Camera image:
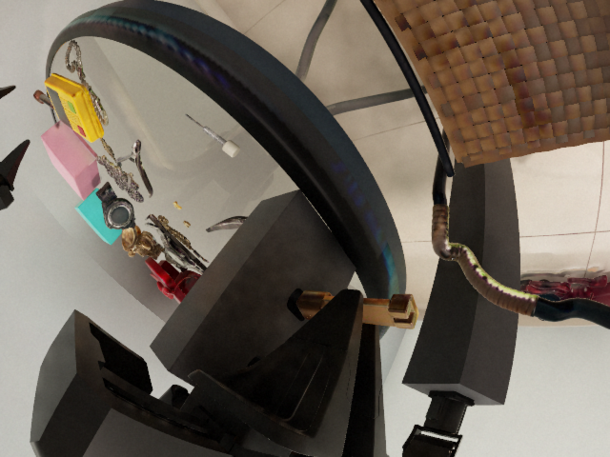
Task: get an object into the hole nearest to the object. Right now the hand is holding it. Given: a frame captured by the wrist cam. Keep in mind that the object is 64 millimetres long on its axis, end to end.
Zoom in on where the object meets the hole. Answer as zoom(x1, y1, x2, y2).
zoom(240, 250, 370, 380)
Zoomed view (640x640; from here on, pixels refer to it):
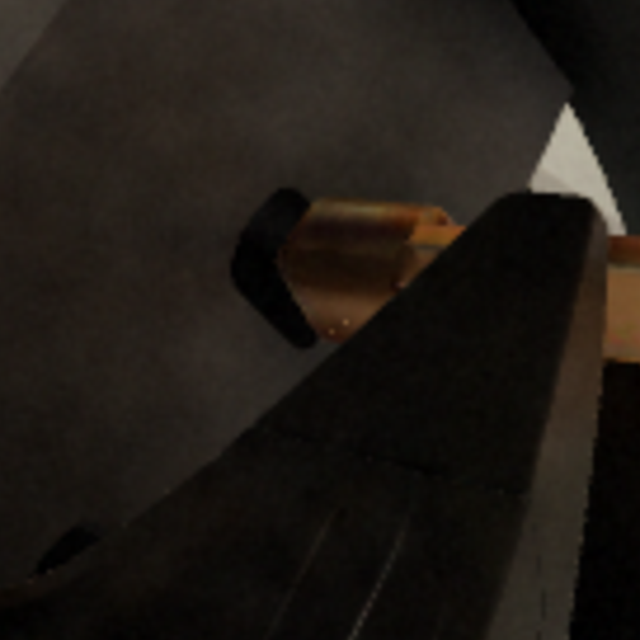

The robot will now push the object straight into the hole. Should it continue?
Not yet. Tilt the object's tail end 5° towards the camera, pivoting on its leading end. Then slide it straight in.
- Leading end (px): (313, 268)
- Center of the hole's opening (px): (294, 266)
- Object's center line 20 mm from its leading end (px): (456, 285)
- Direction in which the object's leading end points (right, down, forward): [-0.75, 0.09, 0.66]
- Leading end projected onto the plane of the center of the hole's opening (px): (293, 265)
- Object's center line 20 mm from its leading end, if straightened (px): (446, 287)
